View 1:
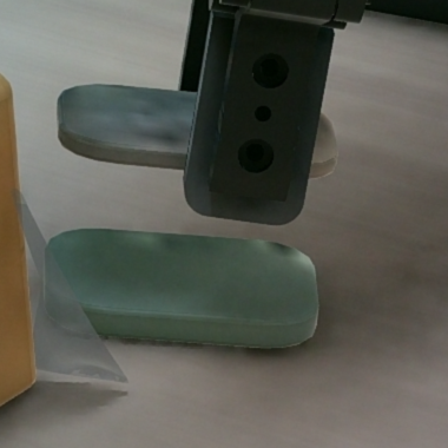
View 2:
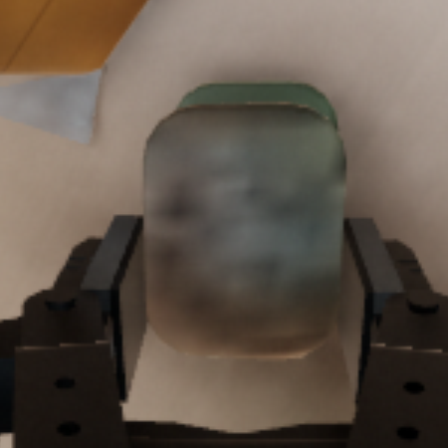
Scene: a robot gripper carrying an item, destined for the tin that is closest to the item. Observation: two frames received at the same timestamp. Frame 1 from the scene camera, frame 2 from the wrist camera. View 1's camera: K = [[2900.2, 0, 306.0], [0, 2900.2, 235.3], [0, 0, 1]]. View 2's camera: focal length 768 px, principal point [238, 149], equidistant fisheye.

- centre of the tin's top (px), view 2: [252, 195]
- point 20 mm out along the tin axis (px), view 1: [191, 177]
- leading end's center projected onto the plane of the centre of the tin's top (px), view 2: [251, 196]
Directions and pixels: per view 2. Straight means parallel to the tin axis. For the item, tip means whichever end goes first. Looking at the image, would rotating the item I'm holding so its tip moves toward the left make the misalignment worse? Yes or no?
Yes
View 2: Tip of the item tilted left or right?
Left
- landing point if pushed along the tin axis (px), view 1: [182, 273]
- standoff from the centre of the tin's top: 27.6 mm
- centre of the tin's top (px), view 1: [182, 272]
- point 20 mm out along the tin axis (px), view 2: [246, 221]
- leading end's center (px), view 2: [242, 233]
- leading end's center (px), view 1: [195, 140]
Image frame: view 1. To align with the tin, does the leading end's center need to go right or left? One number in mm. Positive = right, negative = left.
-0.1
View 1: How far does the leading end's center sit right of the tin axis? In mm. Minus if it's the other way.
0.1
